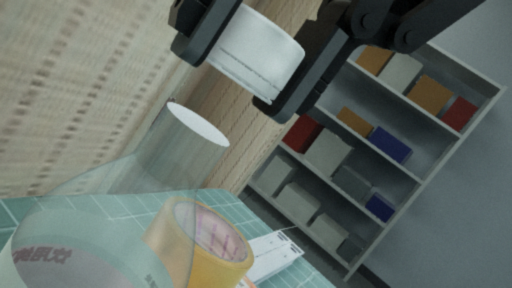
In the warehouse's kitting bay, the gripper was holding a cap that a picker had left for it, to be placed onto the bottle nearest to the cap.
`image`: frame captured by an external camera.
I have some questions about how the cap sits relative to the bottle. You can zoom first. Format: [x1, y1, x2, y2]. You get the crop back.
[100, 0, 310, 210]
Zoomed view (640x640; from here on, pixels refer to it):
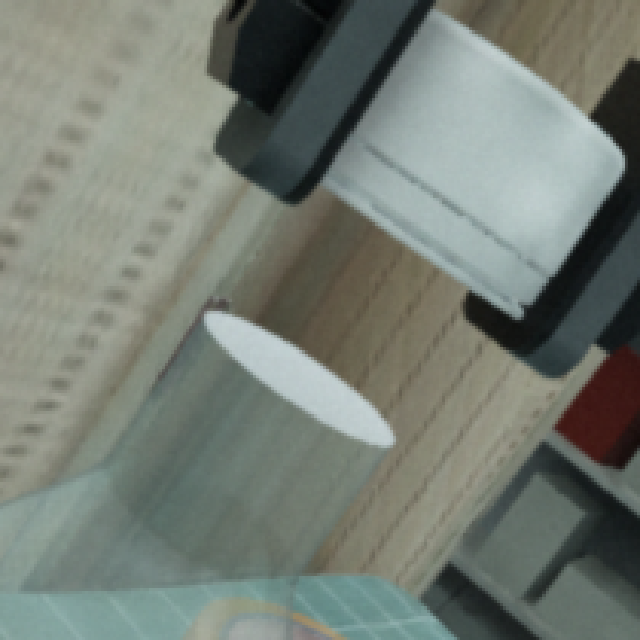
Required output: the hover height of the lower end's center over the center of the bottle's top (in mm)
19.9 mm
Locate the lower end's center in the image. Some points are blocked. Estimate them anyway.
(406, 241)
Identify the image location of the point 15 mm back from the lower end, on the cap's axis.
(483, 128)
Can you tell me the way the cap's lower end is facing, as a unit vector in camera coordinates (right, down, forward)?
[-0.57, 0.81, 0.12]
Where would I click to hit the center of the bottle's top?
(301, 377)
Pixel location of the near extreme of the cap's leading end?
(405, 244)
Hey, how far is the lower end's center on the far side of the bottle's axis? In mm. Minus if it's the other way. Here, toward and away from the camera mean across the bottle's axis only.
-1.4
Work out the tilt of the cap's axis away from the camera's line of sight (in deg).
88.7°
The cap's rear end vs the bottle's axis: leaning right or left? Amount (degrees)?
Left, 0.6°
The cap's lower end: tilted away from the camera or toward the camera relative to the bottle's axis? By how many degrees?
Toward, 3.2°
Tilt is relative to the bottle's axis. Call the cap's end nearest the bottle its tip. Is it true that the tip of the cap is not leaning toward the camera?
No
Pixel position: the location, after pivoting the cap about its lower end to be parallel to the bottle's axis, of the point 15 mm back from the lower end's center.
(485, 128)
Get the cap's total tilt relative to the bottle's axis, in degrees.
3.2°
